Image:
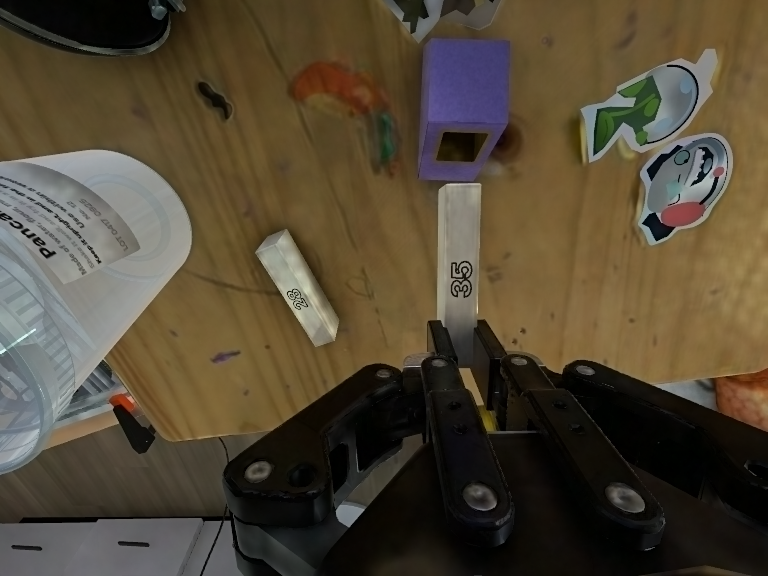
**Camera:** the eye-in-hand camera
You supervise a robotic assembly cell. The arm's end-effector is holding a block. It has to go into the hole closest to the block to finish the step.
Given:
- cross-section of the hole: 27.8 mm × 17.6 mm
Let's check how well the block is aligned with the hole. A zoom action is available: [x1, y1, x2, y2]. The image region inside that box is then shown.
[300, 90, 640, 430]
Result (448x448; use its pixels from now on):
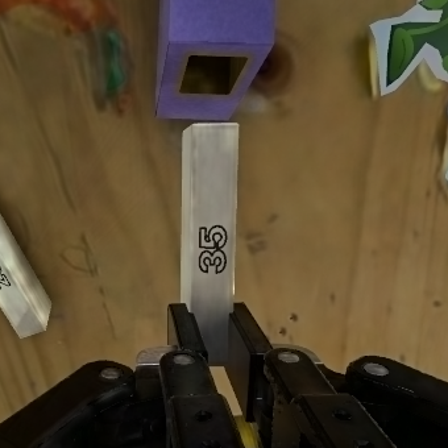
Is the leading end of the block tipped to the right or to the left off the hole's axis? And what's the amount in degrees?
Left, 1°
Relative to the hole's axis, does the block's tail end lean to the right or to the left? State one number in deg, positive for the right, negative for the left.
1
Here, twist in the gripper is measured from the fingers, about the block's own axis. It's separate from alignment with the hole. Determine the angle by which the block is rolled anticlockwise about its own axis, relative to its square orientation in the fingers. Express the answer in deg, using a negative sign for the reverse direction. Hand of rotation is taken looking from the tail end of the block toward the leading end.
0
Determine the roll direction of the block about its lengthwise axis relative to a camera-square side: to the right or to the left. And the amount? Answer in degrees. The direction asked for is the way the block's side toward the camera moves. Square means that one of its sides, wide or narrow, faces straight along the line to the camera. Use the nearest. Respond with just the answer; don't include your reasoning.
Right, 9°
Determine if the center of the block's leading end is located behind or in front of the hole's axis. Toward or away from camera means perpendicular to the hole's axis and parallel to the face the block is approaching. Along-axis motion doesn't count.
In front
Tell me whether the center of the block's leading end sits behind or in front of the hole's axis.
In front
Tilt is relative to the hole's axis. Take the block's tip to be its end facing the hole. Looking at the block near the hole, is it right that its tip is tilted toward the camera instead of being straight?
Yes
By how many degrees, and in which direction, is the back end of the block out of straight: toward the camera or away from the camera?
14°, away from the camera
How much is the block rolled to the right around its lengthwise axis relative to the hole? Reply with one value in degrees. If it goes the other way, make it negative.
0
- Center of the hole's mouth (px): (210, 76)
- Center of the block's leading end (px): (208, 126)
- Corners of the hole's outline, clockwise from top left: (189, 55), (248, 57), (229, 94), (178, 92)
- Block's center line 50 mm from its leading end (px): (205, 281)
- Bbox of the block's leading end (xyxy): [182, 122, 239, 130]
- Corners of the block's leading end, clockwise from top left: (182, 130), (191, 123), (239, 122), (223, 129)
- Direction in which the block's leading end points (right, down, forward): [-0.01, -0.99, -0.17]
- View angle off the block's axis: 85°
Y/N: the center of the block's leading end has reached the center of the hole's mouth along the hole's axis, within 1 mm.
No
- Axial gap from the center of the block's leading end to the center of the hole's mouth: 18 mm
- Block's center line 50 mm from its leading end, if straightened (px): (203, 285)
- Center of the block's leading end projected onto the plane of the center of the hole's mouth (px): (210, 71)
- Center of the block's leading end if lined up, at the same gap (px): (208, 130)
